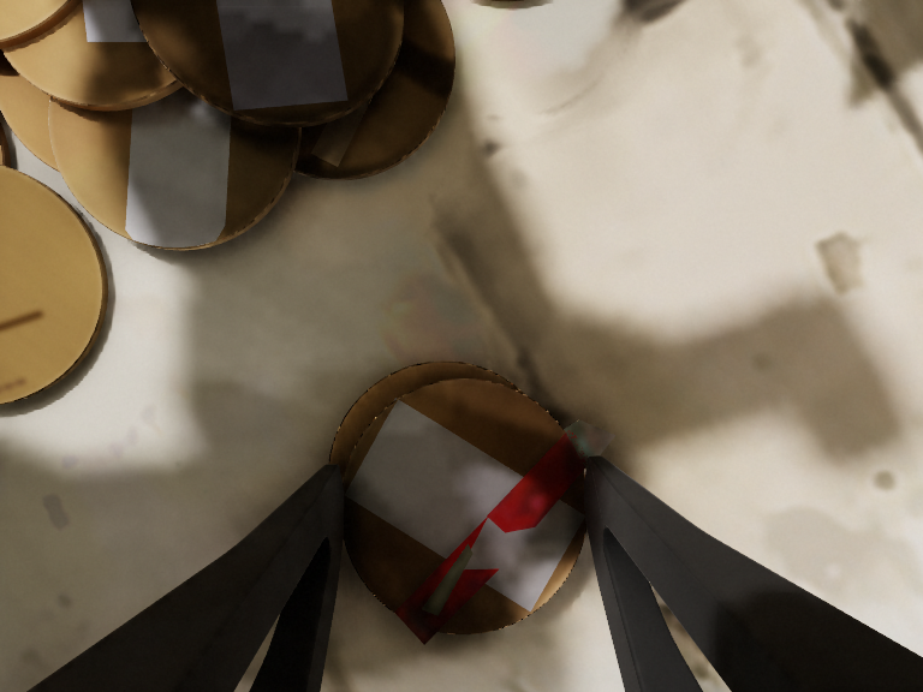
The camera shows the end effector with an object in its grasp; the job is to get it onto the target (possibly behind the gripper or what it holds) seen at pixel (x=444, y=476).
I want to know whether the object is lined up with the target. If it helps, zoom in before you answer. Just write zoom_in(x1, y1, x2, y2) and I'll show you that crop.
zoom_in(210, 142, 760, 692)
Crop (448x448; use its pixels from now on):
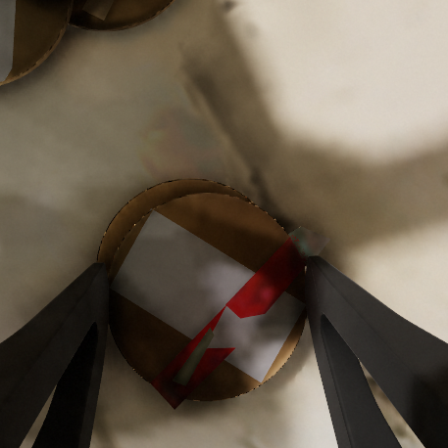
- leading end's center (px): [207, 292]
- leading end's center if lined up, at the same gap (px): [190, 280]
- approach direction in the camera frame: [-0.04, -0.05, 1.00]
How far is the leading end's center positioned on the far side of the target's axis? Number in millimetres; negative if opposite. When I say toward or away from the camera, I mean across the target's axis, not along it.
+3.8
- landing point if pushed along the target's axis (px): [206, 284]
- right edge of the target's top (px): [284, 265]
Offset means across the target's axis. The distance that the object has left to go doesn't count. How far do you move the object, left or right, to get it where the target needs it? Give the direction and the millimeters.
4.4 mm left
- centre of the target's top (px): [190, 272]
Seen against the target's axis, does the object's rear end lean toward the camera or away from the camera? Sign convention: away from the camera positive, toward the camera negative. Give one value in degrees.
-9
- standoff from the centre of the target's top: 7.3 mm
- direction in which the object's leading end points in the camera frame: [-0.03, 0.11, 0.99]
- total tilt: 9°
